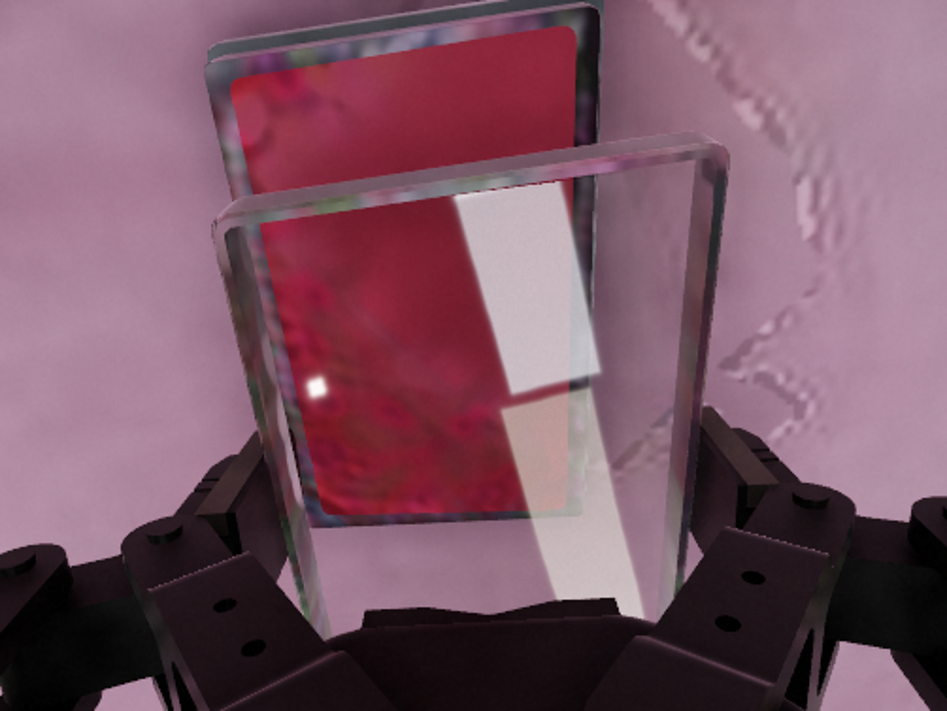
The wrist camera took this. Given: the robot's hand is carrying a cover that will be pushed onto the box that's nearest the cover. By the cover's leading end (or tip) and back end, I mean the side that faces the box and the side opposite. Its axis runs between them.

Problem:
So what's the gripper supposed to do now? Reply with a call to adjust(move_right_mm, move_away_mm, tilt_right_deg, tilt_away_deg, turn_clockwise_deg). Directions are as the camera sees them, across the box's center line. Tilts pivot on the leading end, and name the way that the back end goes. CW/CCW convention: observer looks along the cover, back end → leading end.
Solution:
adjust(-13.6, -17.5, 0, 3, 0)
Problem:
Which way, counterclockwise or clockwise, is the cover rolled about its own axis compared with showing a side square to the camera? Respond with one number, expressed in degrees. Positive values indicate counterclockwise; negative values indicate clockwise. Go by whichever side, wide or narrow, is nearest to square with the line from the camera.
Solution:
+1
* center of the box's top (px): (424, 323)
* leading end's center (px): (482, 469)
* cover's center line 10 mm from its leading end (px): (484, 501)
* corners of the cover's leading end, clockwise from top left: (209, 163), (712, 131), (660, 670), (335, 688)
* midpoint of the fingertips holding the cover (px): (484, 452)
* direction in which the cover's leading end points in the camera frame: [-0.02, -0.47, 0.88]
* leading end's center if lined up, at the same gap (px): (415, 396)
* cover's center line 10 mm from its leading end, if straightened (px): (483, 503)
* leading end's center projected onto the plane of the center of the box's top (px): (480, 390)
